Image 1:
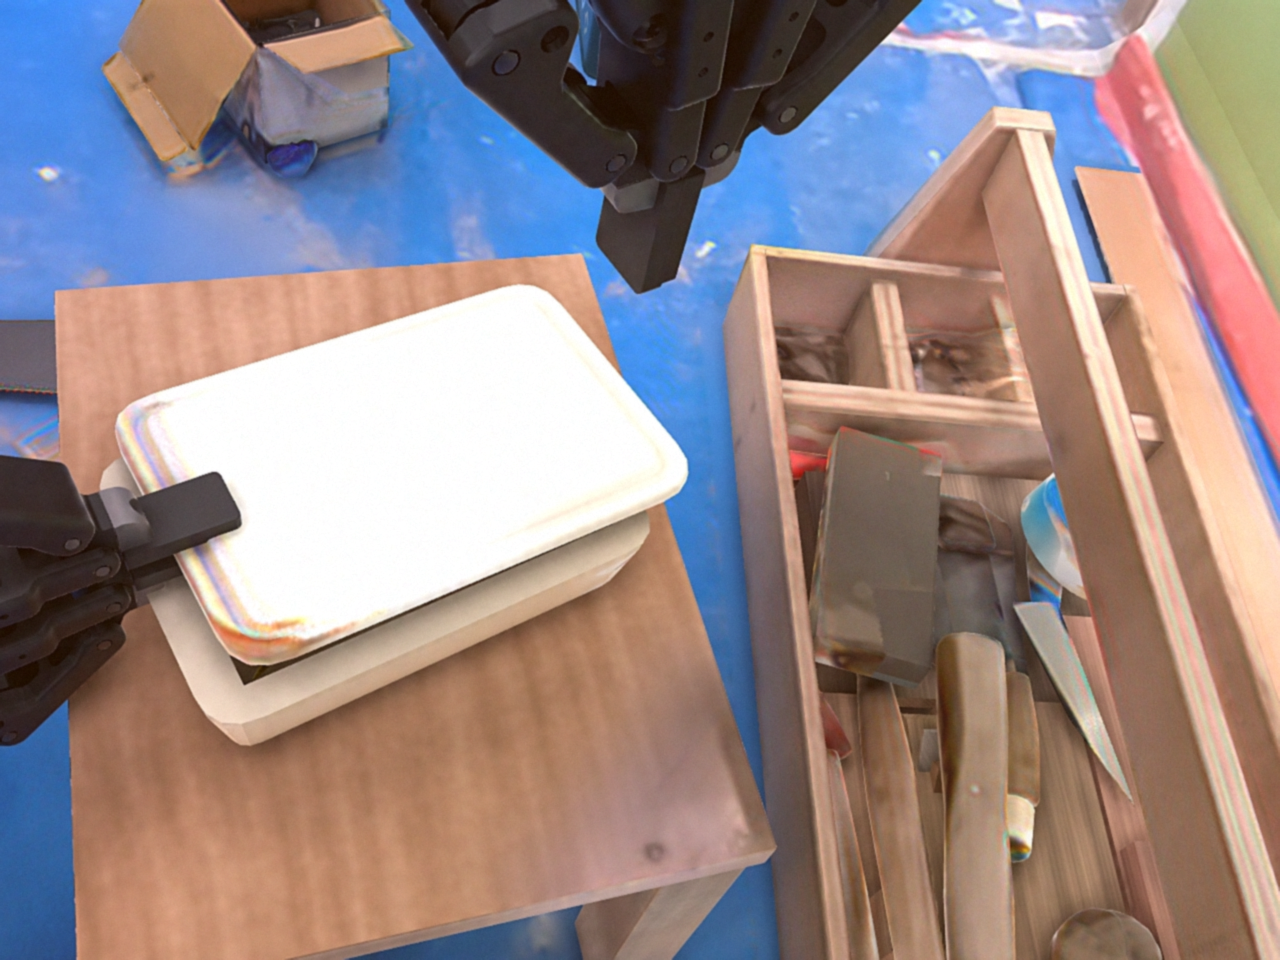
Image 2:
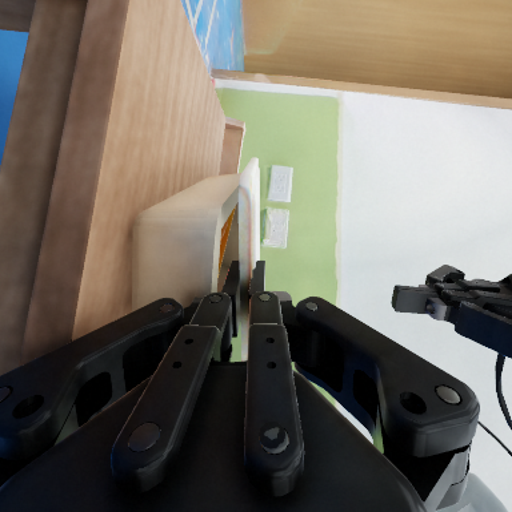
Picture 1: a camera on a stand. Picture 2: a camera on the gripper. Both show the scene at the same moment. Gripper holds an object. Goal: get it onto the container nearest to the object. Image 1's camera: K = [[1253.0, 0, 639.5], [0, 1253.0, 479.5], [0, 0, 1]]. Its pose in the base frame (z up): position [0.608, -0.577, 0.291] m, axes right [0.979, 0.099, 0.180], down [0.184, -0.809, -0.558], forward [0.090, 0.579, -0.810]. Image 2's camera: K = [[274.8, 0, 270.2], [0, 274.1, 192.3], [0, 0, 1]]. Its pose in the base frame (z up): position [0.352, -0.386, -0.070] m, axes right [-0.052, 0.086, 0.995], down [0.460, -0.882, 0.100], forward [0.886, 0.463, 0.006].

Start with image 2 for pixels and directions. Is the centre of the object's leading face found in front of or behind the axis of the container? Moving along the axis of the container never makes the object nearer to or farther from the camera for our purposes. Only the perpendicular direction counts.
Behind

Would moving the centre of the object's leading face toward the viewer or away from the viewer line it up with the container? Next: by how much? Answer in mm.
10.1 mm toward

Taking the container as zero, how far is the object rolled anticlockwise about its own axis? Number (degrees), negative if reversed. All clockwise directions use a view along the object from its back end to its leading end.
+1

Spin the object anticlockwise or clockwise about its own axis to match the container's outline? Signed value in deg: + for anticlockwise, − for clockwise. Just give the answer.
-1

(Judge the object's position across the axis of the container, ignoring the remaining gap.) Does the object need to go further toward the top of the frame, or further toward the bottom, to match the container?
Further toward the bottom

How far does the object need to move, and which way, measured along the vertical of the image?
14.8 mm toward the bottom

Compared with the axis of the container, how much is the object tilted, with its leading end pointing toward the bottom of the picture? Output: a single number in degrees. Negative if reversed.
+6

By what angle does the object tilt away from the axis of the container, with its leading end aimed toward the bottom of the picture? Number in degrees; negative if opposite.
+6
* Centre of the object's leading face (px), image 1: [411, 452]
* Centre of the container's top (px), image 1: [384, 502]
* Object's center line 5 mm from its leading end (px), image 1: [411, 443]
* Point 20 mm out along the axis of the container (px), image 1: [385, 470]
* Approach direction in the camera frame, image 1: [-0.18, 0.56, 0.81]
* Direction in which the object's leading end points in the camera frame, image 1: [-0.16, 0.64, 0.75]
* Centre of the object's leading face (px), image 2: [249, 237]
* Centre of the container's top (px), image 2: [234, 255]
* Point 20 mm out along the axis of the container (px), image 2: [260, 258]
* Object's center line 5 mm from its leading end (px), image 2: [255, 237]
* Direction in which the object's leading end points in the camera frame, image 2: [-1.00, 0.00, -0.03]
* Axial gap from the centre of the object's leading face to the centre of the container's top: 8.9 mm
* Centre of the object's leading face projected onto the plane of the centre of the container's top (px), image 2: [238, 236]
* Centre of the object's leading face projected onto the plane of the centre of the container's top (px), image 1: [410, 466]
